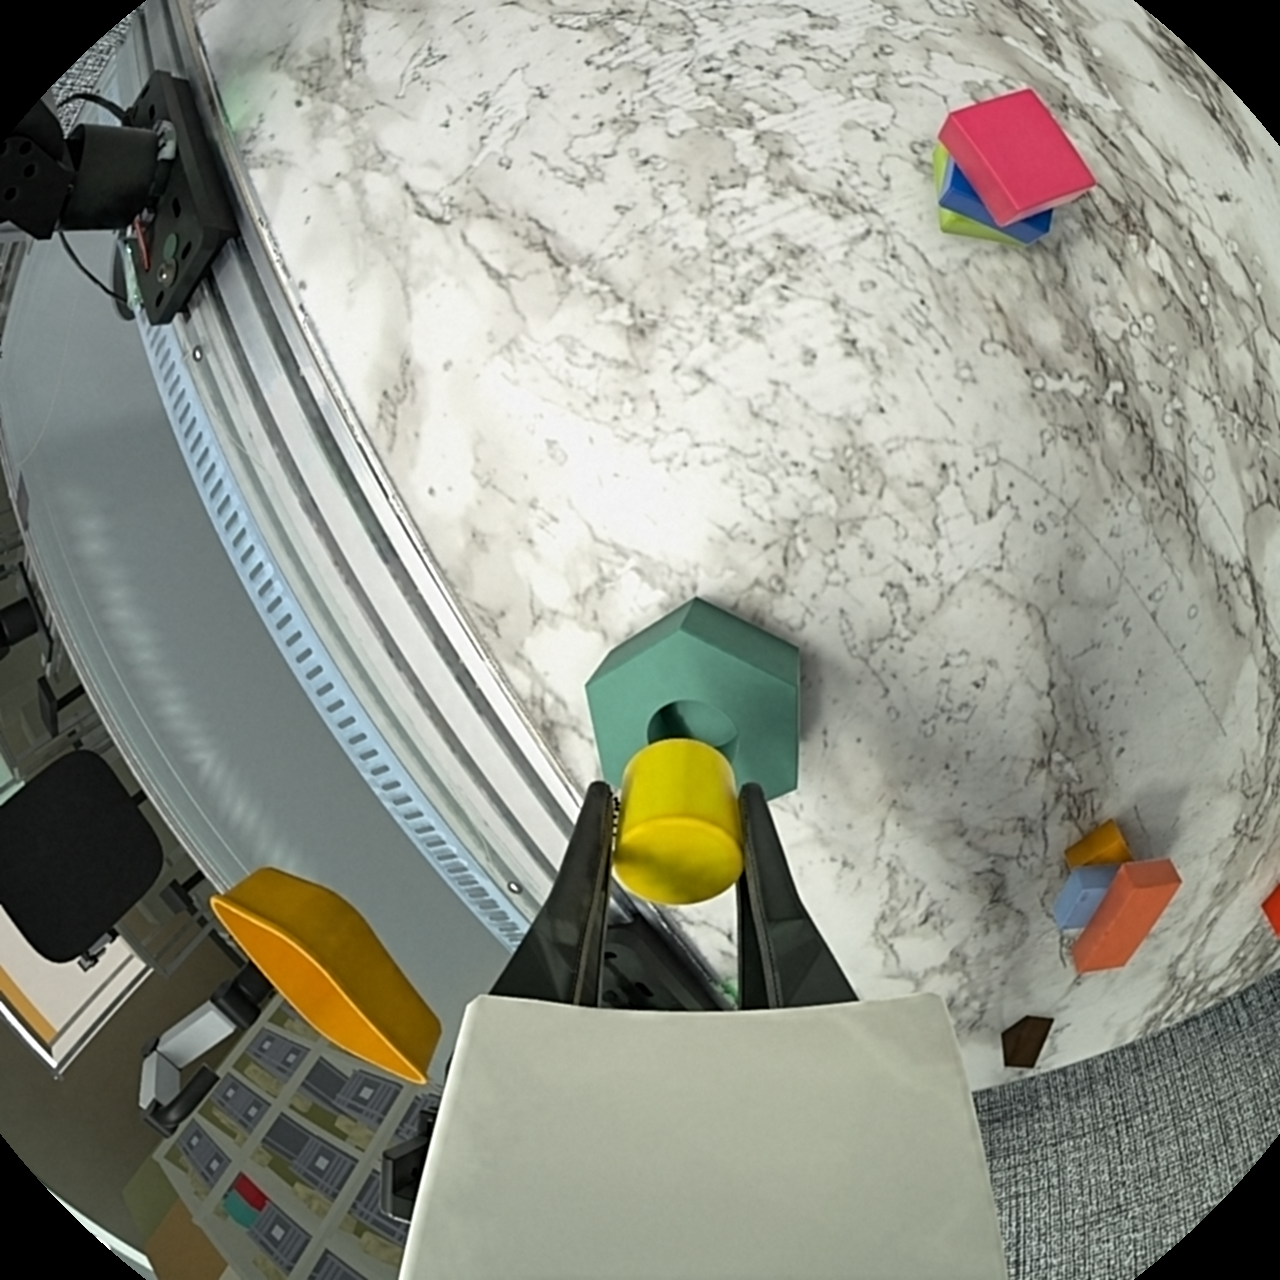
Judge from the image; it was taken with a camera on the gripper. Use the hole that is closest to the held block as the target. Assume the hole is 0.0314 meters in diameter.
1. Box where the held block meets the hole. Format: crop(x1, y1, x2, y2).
crop(530, 560, 850, 880)
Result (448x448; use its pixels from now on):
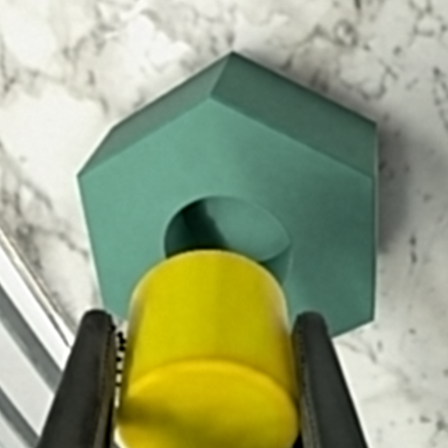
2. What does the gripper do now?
Tilt the held block's tail end 12 deg left and 3 deg away from the camera, pivoting on its leading end. Move the held block 0.0120 m away from the camera. Then slide it straight in.
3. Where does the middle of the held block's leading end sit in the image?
(207, 311)
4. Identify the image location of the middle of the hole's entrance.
(227, 252)
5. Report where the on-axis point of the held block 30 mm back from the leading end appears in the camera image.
(208, 425)
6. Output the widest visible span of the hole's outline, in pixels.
130 px
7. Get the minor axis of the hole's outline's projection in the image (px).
106 px
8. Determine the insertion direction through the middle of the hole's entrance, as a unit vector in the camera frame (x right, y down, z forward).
[0.26, -0.40, 0.88]
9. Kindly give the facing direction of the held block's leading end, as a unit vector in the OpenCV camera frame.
[0.05, -0.41, 0.91]
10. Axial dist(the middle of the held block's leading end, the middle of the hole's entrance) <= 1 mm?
no
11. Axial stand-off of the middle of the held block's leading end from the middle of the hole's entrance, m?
0.0375 m
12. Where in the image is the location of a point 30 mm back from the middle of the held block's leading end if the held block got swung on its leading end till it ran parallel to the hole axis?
(168, 423)
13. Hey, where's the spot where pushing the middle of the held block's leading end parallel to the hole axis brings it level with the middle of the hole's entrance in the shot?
(241, 212)
